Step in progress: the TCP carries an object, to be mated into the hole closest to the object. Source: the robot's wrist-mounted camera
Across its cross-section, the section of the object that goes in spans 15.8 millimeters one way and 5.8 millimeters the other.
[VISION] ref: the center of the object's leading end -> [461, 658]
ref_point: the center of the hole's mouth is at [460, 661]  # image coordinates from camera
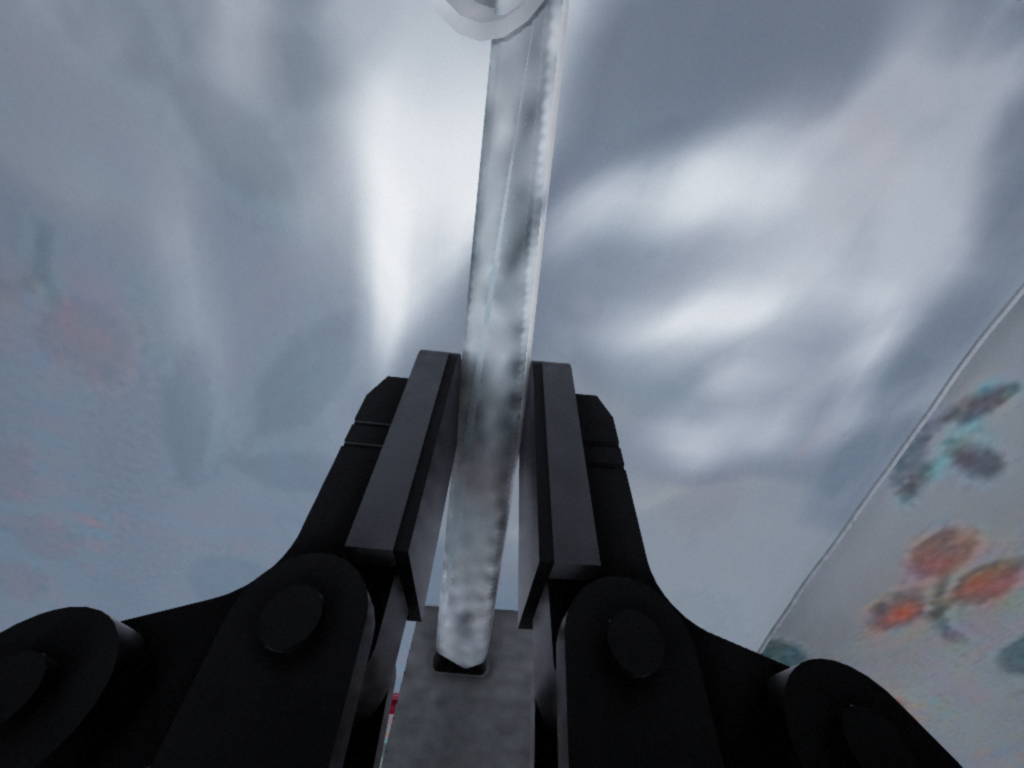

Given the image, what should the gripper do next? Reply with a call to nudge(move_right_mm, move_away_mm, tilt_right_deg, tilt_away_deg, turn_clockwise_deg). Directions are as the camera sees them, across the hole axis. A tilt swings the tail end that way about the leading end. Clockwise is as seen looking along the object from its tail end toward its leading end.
nudge(-0.4, 0.0, 0, 4, -15)
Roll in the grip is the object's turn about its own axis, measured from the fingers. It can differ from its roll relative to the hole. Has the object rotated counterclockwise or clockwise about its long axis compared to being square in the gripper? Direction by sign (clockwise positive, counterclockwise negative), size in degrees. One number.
15.8
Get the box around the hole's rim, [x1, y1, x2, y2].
[432, 649, 486, 675]
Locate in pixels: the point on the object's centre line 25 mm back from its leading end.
[467, 610]
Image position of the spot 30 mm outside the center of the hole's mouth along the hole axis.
[468, 595]
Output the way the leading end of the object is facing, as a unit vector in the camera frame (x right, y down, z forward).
[-0.12, 0.88, 0.47]
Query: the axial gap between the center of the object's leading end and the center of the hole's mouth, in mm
1.6
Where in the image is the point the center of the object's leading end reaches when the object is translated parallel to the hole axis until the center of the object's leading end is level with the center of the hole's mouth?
[461, 661]
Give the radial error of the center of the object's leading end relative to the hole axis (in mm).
0.4
